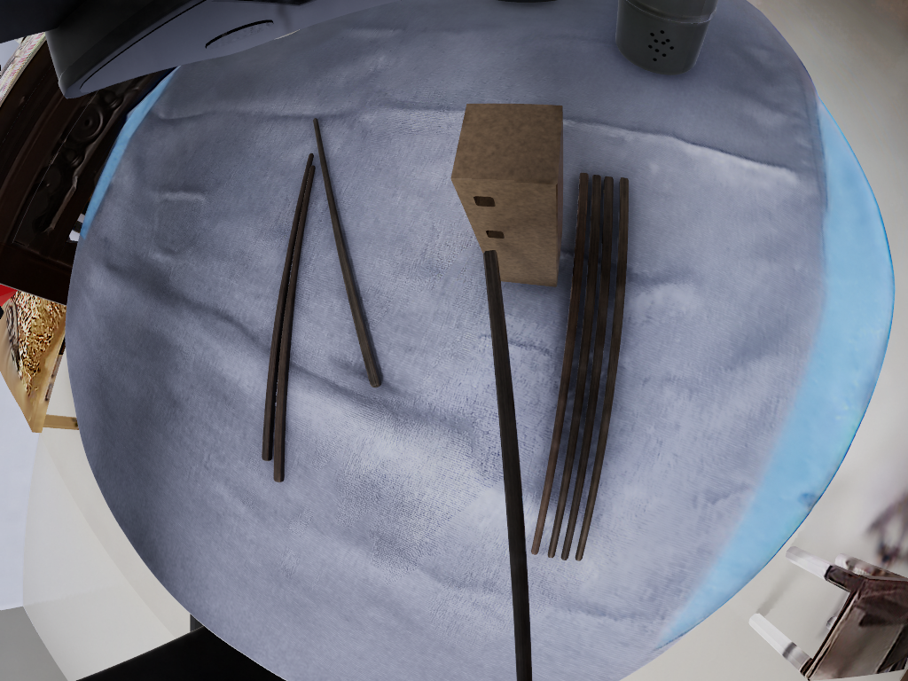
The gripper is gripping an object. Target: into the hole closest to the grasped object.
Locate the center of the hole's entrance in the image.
x=495, y=234
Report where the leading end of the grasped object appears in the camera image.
x=490, y=252
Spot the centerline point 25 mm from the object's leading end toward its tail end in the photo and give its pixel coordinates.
x=495, y=299
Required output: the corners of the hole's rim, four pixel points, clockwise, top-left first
x=485, y=230, x=502, y=231, x=504, y=238, x=488, y=237
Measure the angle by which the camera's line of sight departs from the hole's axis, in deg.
65
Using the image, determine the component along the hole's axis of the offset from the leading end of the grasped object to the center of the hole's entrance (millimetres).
13.1
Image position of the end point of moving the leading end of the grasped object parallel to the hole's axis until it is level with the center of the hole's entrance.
x=494, y=227
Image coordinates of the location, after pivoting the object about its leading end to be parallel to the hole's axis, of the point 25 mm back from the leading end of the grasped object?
x=481, y=305
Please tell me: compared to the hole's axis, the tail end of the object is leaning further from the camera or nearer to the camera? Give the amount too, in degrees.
17° nearer
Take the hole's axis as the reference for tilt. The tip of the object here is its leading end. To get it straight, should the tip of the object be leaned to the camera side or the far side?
Lean it 17° to the camera side.
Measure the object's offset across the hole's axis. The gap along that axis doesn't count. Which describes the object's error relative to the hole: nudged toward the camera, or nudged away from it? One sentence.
It's nudged toward the camera.
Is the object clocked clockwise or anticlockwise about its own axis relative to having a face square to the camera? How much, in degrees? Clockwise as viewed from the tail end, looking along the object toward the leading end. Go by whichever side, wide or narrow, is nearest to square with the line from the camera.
Can't tell exactly from this view: somewhere between 12° clockwise and 21° anticlockwise. A closer look or another angle would help.
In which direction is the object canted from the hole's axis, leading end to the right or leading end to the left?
Left
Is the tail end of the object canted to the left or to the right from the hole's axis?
Right
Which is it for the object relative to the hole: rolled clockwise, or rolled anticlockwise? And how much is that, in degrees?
Hard to tell from this view: probably between 16° clockwise and 18° anticlockwise. I'd look again from closer, or from another side.
